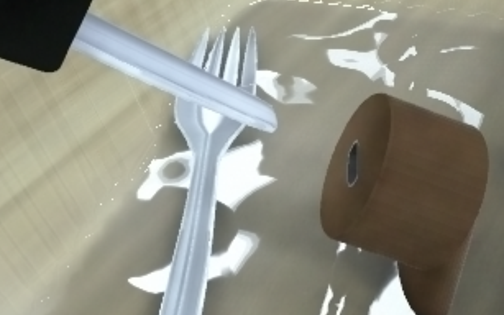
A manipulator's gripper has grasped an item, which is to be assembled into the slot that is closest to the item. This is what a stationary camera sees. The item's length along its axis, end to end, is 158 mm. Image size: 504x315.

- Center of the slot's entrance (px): [352, 164]
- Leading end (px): [275, 121]
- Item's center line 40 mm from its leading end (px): [115, 51]
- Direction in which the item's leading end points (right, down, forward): [0.84, 0.34, 0.43]
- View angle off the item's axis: 58 degrees
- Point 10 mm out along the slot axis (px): [311, 149]
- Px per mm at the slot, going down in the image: 4.5
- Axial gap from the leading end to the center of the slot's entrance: 20 mm
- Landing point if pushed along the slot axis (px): [356, 150]
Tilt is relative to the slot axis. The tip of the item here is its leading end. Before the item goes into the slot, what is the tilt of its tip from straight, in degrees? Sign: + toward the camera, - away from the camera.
-21°
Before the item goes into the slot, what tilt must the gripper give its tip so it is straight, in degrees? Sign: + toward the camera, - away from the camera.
+21°
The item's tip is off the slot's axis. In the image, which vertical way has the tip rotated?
Down
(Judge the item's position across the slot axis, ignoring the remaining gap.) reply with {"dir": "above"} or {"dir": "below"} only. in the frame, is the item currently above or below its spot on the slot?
{"dir": "above"}
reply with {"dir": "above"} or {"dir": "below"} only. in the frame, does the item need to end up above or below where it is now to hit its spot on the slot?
{"dir": "below"}
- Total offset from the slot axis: 3 mm
